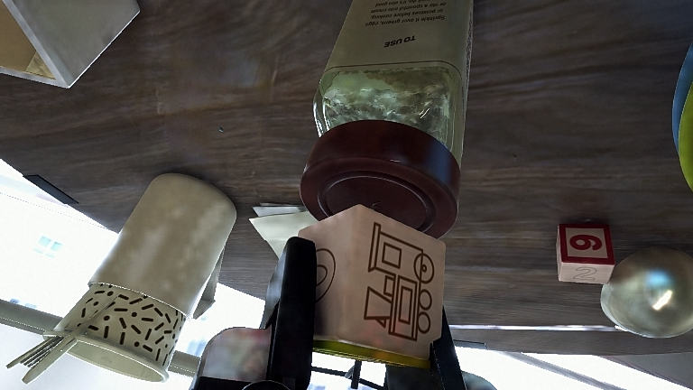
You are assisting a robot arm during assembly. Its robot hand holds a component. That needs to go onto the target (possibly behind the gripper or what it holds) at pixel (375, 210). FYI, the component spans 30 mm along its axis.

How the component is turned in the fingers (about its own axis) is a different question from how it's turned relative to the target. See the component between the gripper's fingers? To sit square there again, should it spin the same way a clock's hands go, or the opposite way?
It should spin the opposite way to a clock's hands, by 12.8°.

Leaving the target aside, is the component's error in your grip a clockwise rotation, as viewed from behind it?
Yes

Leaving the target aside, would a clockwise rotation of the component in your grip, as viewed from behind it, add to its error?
Yes

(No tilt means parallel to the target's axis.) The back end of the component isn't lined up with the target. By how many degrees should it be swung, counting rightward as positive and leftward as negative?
-4.2°

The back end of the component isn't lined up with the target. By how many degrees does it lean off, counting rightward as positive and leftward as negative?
+4.2°

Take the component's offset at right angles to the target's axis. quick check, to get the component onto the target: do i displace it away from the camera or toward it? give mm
away from the camera, 3 mm

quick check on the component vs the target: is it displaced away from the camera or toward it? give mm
toward the camera, 3 mm

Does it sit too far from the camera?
No.

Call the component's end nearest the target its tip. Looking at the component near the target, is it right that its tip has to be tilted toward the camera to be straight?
No
